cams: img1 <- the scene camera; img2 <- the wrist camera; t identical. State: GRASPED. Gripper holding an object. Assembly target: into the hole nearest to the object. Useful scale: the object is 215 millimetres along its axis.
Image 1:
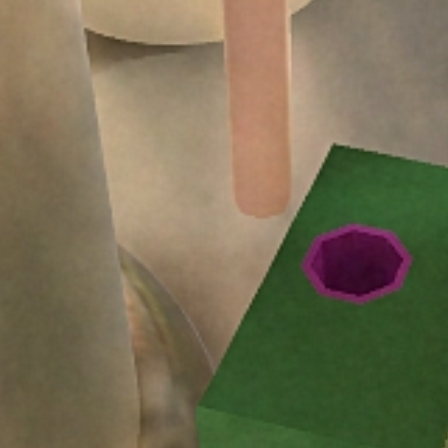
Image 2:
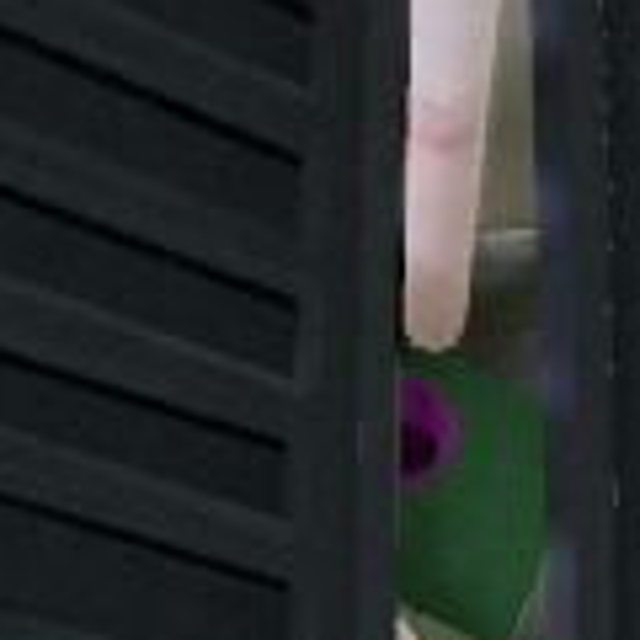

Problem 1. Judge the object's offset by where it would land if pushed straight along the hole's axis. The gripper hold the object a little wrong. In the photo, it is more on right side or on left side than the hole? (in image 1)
Left side
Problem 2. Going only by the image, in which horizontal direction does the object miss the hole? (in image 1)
Leftward
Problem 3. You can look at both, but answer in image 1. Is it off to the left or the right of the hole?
left
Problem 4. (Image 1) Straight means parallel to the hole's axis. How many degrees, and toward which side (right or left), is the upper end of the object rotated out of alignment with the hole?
2° to the right
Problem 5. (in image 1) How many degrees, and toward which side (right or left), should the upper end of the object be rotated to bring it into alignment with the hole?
2° to the left
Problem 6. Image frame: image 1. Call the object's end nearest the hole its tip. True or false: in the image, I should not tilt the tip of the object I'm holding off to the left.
True
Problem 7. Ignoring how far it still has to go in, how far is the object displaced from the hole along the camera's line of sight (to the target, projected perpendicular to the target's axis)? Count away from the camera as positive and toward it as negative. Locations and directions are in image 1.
+3.2 mm
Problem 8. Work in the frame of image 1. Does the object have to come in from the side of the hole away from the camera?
Yes
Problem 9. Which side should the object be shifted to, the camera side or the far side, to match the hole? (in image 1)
The camera side, 3.2 mm.
